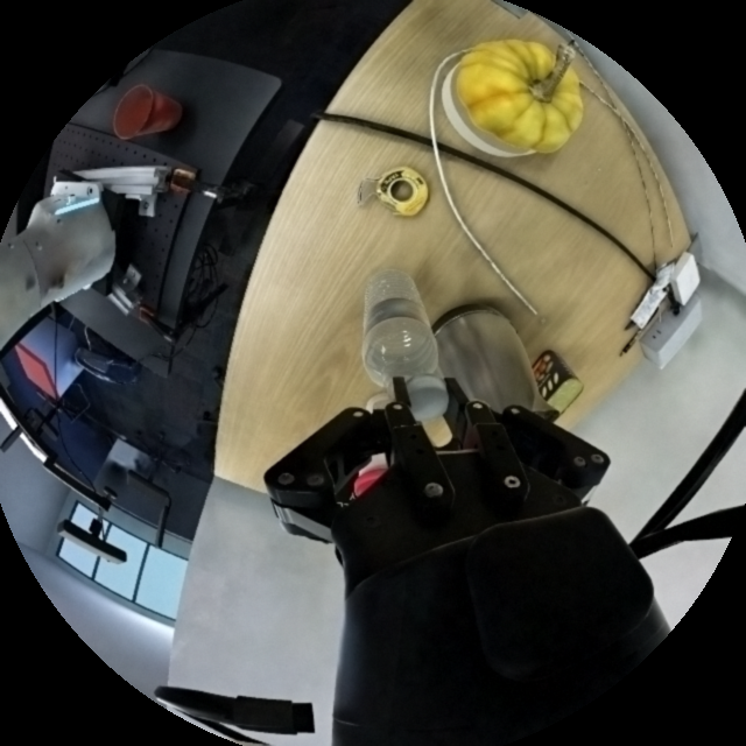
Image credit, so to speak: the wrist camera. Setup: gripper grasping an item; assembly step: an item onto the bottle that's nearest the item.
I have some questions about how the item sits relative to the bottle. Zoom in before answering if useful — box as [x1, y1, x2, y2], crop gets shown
[350, 300, 480, 430]
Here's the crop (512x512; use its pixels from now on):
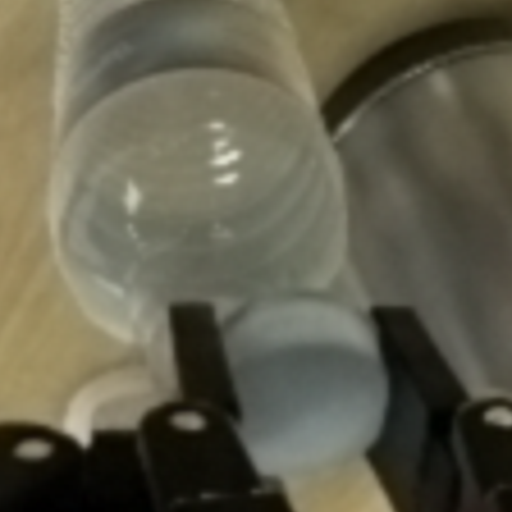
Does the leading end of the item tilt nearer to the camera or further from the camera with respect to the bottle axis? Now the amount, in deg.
further, 7°
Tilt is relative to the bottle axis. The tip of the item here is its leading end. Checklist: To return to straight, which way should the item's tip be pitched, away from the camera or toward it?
The tip should be pitched 7° toward the camera.
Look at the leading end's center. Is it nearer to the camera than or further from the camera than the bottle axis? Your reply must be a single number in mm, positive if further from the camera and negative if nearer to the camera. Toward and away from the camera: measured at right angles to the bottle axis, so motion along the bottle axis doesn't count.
-15.9
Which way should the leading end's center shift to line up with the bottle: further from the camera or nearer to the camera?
further
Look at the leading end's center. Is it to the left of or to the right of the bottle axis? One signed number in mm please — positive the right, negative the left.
12.5
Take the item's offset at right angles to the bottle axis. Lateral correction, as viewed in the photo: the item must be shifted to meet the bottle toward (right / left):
Left
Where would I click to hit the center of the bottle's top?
(216, 350)
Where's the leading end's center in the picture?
(293, 365)
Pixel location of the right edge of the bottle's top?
(284, 339)
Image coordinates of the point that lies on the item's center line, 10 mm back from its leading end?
(302, 405)
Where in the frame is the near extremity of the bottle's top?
(205, 298)
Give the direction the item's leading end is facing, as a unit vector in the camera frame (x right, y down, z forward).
[0.02, -0.53, 0.85]
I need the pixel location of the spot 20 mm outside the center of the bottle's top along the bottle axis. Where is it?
(226, 430)
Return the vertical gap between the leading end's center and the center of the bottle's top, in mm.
23.2 mm
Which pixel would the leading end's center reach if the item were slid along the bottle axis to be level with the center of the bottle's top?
(274, 273)
